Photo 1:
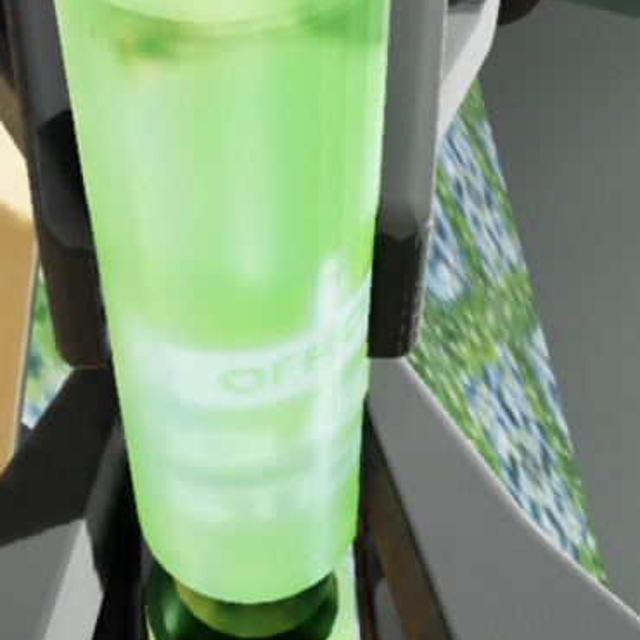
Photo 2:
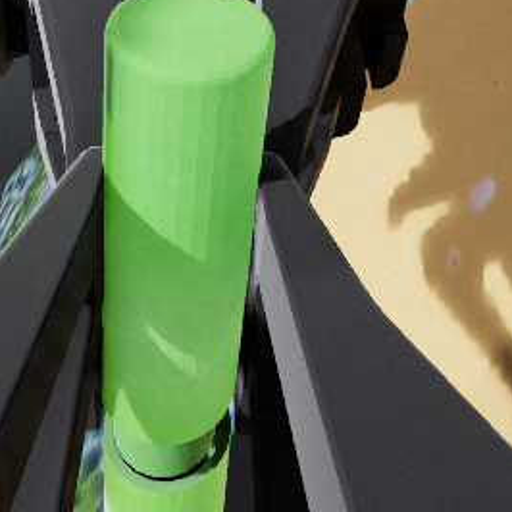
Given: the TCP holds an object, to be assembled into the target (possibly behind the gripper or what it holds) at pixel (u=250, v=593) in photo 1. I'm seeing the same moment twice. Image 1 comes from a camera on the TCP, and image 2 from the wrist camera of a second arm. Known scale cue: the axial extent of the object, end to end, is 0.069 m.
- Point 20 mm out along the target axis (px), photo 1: (246, 467)
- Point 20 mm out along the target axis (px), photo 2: (171, 331)

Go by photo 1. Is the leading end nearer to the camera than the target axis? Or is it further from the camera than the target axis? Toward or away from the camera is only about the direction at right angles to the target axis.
Further

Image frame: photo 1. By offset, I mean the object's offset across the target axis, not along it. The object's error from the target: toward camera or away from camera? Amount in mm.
Away from camera, 1.8 mm.
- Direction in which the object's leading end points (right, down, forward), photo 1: [0.05, 0.73, 0.68]
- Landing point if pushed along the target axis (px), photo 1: (253, 574)
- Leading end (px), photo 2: (164, 423)
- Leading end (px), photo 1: (252, 558)
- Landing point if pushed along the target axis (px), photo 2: (164, 435)
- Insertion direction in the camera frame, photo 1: [0.04, 0.75, 0.67]
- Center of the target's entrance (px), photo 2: (167, 422)
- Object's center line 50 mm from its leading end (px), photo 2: (182, 153)

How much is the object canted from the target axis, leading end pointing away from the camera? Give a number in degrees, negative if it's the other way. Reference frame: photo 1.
1.0
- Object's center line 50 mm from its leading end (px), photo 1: (232, 163)

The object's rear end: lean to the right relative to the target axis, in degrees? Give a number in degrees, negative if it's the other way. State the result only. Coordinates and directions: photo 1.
-0.9

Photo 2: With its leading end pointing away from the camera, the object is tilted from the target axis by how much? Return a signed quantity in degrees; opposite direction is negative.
-1.0
